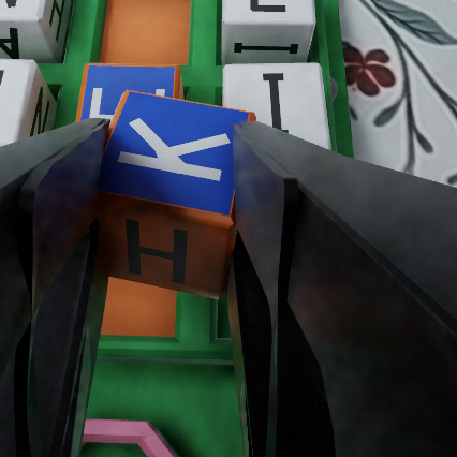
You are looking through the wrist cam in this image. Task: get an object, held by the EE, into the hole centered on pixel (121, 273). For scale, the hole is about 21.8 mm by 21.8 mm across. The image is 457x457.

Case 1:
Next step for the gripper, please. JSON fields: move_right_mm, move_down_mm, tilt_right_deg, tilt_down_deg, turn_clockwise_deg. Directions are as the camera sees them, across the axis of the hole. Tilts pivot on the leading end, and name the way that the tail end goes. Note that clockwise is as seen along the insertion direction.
{"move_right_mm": -11.6, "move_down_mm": 0.8, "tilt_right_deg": -4, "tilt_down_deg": 17, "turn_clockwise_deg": -10}
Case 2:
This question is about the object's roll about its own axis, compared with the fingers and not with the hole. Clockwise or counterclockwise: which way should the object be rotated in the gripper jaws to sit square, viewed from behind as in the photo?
Counterclockwise
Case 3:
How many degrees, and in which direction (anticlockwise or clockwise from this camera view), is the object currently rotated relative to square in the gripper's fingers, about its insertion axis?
12°, clockwise
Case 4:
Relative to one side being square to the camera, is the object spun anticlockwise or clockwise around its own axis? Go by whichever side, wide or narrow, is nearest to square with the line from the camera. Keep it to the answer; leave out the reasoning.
clockwise
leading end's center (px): (172, 230)
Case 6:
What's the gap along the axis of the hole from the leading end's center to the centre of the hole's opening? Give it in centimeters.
Unclear from nearly end-on: about 1.80 to 3.20 cm. A side view would settle it.
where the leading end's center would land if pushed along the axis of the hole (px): (181, 268)
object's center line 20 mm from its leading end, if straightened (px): (162, 187)
